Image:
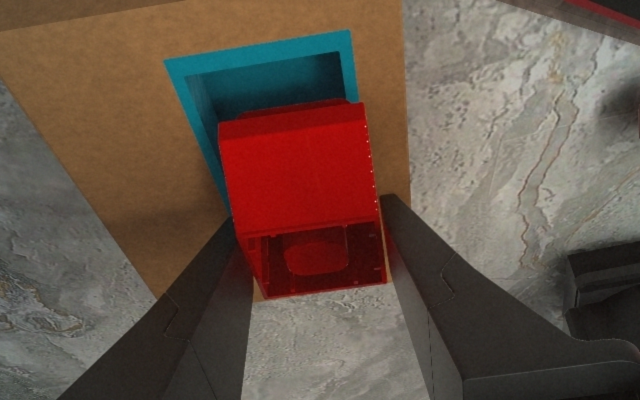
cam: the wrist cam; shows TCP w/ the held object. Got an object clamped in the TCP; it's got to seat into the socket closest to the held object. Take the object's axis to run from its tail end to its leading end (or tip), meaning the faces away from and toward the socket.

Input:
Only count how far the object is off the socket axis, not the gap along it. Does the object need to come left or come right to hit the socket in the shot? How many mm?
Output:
Left, 5.2 mm
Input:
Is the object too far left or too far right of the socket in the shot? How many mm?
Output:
Right, 5.2 mm
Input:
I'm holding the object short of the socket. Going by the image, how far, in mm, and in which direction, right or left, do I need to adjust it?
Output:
5.2 mm, left
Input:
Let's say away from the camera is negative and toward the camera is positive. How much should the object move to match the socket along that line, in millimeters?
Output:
+8.4 mm
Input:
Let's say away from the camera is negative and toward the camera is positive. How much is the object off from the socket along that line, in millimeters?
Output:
-8.4 mm
